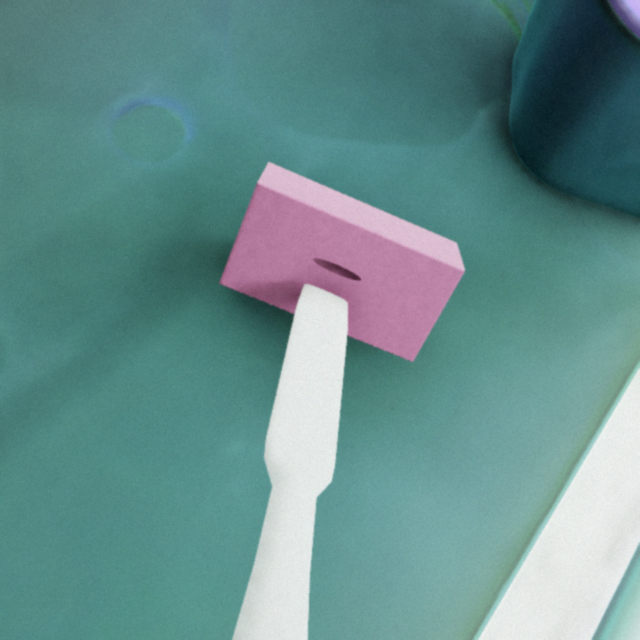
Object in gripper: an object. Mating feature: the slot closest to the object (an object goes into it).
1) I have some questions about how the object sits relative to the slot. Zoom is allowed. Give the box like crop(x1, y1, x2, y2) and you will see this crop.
crop(250, 240, 410, 400)
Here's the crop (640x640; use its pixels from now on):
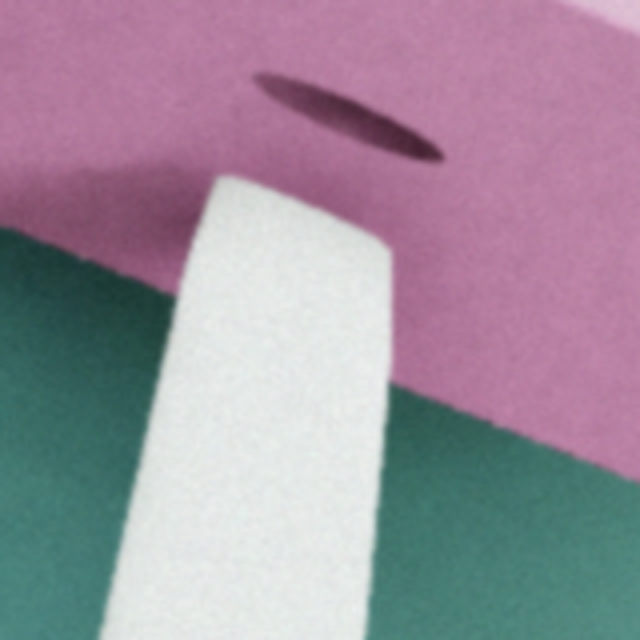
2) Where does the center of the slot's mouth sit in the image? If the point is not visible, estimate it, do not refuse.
x=348, y=118
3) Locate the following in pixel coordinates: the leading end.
x=304, y=208
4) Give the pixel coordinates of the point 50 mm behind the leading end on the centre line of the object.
x=261, y=496
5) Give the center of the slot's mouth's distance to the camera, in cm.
23.6 cm
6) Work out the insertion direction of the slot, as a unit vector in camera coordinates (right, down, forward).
[0.07, -0.46, 0.88]
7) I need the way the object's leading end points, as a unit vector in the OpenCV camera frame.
[0.07, -0.44, 0.89]
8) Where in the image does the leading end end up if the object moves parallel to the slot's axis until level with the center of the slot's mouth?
x=309, y=176
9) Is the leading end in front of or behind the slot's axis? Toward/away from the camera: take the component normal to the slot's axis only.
behind
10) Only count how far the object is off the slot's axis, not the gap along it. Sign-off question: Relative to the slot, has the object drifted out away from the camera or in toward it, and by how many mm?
Out away from the camera, 6.2 mm
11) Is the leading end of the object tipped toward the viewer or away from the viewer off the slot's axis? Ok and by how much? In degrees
away, 1°
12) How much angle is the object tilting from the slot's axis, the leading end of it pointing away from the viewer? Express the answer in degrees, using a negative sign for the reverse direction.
1
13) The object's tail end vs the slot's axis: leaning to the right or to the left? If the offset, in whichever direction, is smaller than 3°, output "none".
none
